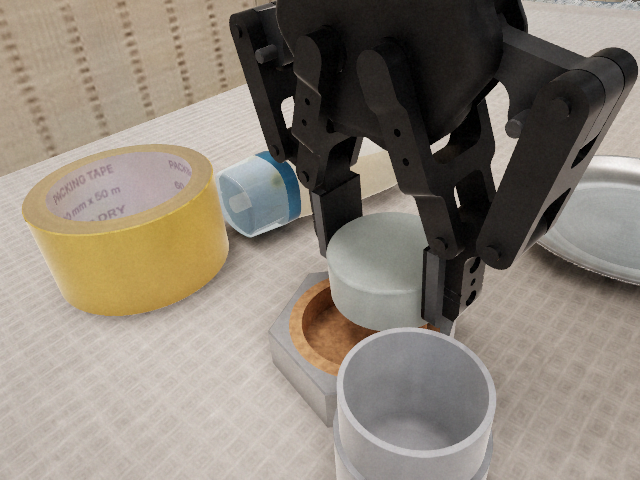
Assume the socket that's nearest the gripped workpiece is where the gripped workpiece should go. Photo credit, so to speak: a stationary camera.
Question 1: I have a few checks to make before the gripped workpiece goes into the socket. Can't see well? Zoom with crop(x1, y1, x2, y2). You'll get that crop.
crop(240, 190, 500, 450)
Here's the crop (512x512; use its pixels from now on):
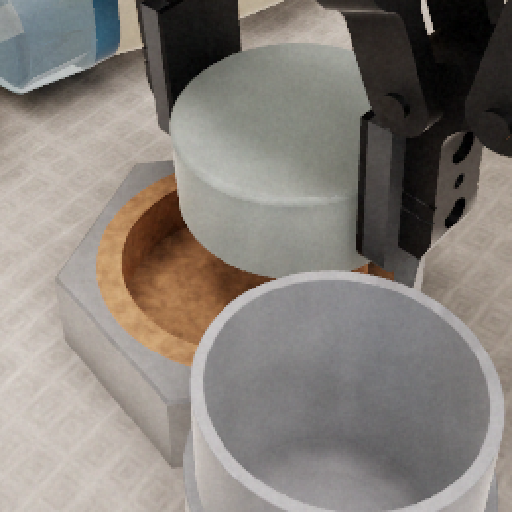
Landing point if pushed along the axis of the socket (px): [294, 218]
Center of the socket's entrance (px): [243, 254]
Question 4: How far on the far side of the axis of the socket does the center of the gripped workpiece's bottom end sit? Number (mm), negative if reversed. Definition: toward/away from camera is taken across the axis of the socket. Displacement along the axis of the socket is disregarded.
+12
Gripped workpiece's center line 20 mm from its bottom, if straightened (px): [297, 117]
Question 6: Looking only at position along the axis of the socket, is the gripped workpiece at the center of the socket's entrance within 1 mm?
No
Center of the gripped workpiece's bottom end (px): [295, 190]
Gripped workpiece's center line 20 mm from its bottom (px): [293, 121]
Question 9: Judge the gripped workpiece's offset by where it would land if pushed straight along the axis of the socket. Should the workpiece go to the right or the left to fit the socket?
It should go to the left.
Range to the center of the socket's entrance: 21.3 cm
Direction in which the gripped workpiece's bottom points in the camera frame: [0.11, 0.78, 0.62]
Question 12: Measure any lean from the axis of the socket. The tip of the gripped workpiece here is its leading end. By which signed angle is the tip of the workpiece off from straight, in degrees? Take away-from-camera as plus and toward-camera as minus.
+3°
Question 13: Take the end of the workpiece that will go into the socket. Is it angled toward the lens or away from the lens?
Away from the lens
